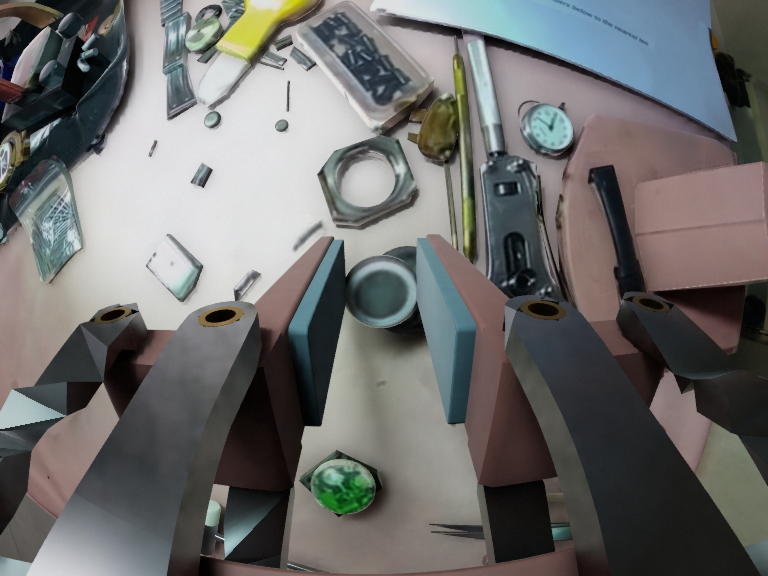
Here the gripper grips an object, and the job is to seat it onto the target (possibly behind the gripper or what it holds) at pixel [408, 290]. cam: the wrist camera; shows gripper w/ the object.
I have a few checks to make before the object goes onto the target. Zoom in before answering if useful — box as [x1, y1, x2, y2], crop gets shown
[290, 150, 530, 390]
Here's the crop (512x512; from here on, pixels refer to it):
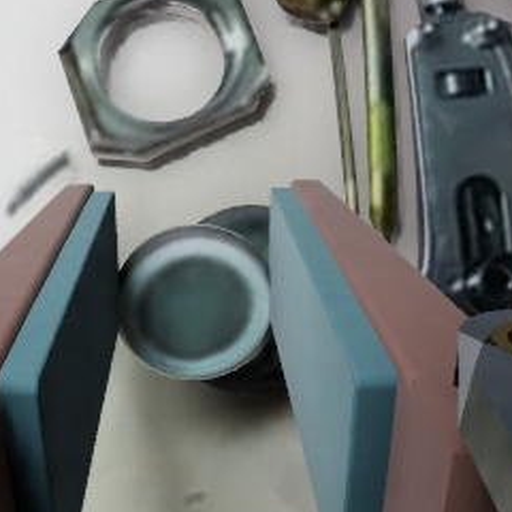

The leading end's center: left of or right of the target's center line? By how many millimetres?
10 mm left

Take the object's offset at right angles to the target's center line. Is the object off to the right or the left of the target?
It's off to the left.

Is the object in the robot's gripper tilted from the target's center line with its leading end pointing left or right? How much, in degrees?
Unclear from this view: probably between 26° left and 3° right. A closer look or another angle would help.

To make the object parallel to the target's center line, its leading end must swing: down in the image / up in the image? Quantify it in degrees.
Hard to tell from this view: probably between 13° down and 42° down. I'd look again from closer, or from another side.

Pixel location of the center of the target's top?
(252, 300)

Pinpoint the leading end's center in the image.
(195, 300)

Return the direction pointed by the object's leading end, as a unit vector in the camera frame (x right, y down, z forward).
[-0.02, -0.34, 0.94]

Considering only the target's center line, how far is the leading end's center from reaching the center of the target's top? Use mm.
Unclear from nearly end-on: roughly 15 to 29 mm. A look from the side would help.

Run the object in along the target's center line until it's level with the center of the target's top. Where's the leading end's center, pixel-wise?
(195, 301)

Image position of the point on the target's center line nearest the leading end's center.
(261, 300)

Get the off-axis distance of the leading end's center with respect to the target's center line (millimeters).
10
